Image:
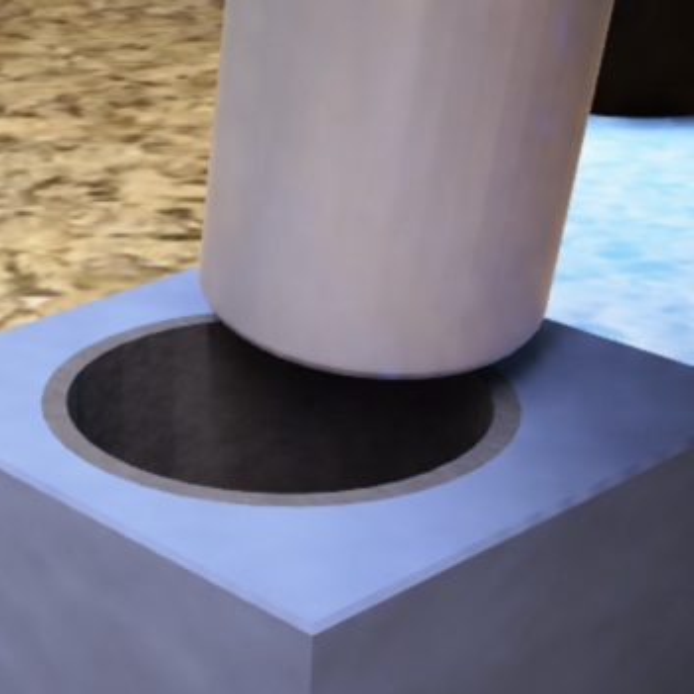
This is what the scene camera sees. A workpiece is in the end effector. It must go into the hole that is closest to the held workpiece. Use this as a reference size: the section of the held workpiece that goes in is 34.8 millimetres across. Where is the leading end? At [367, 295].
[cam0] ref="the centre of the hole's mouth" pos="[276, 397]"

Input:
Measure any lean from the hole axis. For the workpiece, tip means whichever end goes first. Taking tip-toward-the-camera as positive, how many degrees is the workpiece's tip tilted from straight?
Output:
-8.3 degrees
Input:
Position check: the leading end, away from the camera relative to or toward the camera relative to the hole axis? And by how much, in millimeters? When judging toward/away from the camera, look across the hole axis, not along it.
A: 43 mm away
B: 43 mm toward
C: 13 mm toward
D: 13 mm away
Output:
D
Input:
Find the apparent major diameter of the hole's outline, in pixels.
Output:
427 px
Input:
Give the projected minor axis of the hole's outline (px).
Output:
175 px
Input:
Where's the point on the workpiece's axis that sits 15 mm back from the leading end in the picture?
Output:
[387, 160]
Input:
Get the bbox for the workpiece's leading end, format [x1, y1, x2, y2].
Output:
[197, 216, 542, 386]
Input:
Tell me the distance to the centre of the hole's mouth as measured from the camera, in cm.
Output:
18.3 cm
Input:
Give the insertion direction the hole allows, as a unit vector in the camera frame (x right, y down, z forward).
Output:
[0.05, 0.90, 0.42]
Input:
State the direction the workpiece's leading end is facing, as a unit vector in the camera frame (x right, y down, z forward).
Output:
[0.01, 0.83, 0.56]
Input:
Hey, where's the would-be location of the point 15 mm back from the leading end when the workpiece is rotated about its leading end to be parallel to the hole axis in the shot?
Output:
[375, 151]
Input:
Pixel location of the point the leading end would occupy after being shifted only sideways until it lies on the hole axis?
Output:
[278, 343]
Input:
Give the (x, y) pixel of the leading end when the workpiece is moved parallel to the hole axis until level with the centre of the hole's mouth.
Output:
[365, 346]
